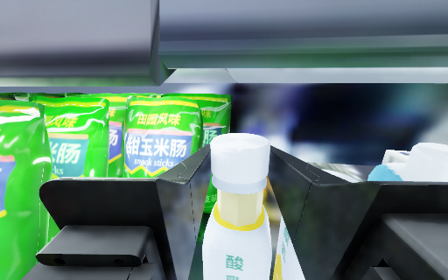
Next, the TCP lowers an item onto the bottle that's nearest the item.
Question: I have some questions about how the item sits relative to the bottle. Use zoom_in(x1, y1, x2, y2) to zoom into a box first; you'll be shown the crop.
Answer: zoom_in(170, 130, 270, 230)
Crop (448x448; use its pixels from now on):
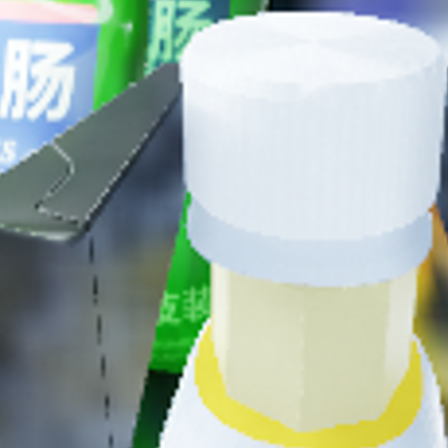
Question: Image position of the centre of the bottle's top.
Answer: (313, 228)
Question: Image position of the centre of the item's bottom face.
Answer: (308, 211)
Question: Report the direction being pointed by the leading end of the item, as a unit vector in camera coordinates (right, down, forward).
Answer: [0.00, 0.96, 0.28]
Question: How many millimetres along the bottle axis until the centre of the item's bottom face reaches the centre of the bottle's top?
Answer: 2.7 mm
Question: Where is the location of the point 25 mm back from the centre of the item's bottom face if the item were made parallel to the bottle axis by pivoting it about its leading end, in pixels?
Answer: (314, 52)
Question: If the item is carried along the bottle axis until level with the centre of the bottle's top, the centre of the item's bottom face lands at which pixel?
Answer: (307, 227)
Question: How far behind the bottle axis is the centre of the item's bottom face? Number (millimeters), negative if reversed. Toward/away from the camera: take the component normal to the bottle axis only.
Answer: 0.2
